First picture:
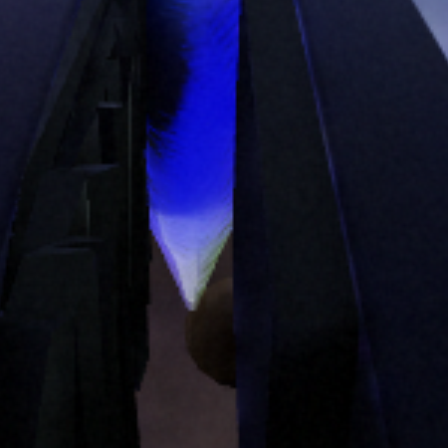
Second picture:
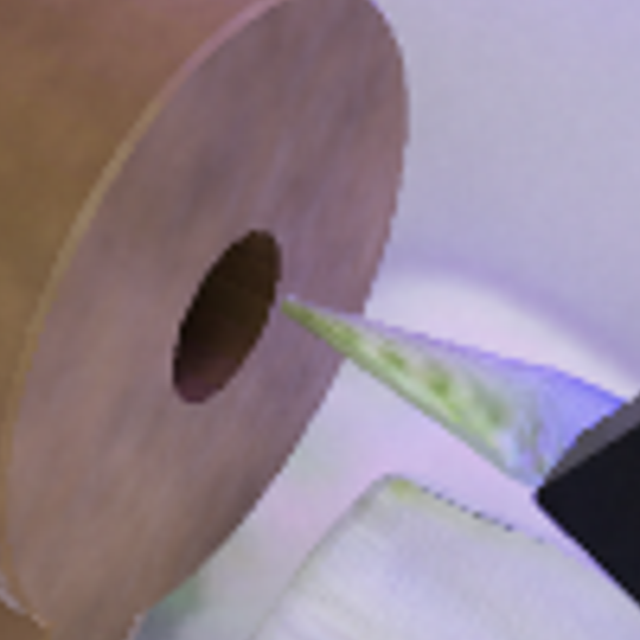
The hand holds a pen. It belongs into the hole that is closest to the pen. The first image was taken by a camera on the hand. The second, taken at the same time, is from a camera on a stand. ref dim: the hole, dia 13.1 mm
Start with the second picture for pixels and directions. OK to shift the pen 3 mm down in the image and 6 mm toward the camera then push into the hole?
Yes. It's already straight, so go ahead.
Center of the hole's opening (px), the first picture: (247, 331)
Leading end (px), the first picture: (192, 305)
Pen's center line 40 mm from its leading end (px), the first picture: (190, 73)
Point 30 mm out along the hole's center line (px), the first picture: (267, 187)
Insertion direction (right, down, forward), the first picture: [-0.01, 0.64, 0.77]
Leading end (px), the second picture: (284, 303)
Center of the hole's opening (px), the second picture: (227, 317)
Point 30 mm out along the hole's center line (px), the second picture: (623, 511)
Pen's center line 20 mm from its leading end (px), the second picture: (534, 424)
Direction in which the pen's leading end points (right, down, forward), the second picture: [-0.79, -0.38, 0.47]
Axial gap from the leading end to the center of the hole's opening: 1 mm
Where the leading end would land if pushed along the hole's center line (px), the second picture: (273, 298)
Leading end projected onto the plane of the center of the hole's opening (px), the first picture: (191, 309)

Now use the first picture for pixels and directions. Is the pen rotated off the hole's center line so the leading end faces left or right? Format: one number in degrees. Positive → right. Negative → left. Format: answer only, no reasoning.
1

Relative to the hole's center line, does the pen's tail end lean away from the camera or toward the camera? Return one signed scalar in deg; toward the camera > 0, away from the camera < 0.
-1
